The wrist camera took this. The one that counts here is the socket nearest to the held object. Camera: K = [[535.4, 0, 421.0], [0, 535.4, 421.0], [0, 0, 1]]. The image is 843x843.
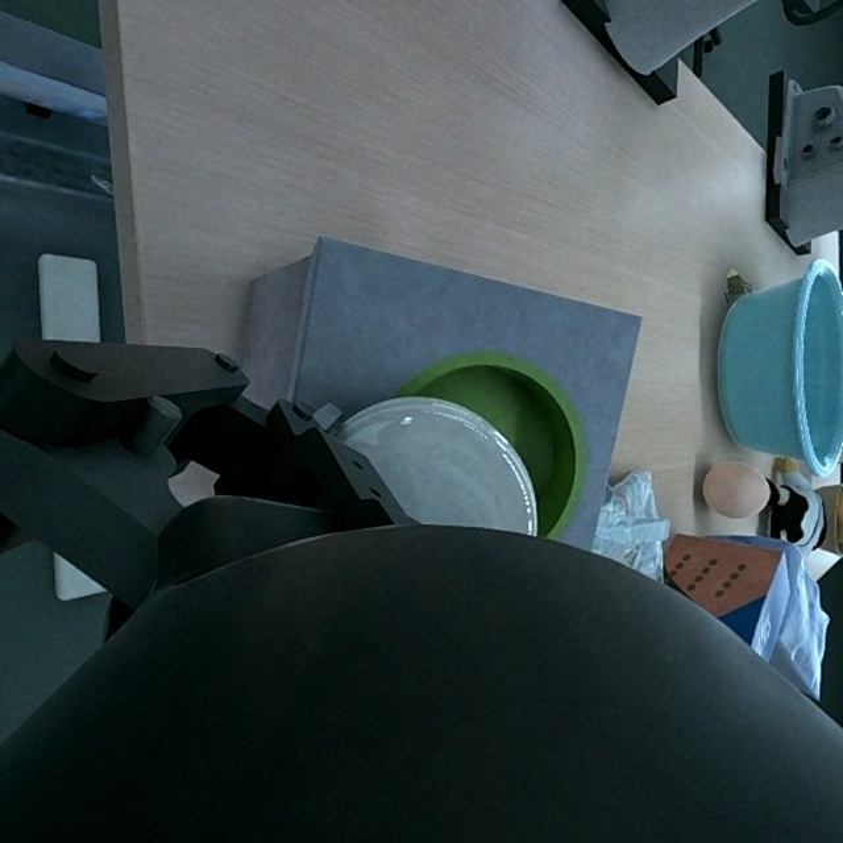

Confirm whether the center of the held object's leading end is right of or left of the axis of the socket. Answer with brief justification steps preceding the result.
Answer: Leading end at (416, 506), socket at (481, 471)
Gap along the axis ≈ 11.2 mm
Pushed straight in, it lands at (407, 496)
Its miss has a component of 74.5 px left
Scale that way ≈ 2.77 px/mm
Offset = 74.5 / 2.77 = 26.9 mm
Answer: left
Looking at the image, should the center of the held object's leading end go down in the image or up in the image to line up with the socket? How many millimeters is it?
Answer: 7.1 mm up
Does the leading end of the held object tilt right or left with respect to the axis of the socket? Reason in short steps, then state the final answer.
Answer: Leading end at (416, 506)
10 mm back along its center line: (416, 515)
If it were straight, that would be at (424, 515)
The difference has a component of 8.1 px left
At about 3.22 px/mm, that's 8.1 / 3.22 = 2.5 mm
Its rear end leans asin(2.5 / 10) = 14° that way, so its leading end points right
Answer: right
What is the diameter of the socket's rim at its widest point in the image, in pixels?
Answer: 212
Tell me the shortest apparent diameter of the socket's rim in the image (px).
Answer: 193
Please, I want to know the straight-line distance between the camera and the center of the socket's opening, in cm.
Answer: 18.9 cm
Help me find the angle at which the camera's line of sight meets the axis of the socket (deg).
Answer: 26
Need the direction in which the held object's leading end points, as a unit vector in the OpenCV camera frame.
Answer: [-0.02, -0.13, 0.99]
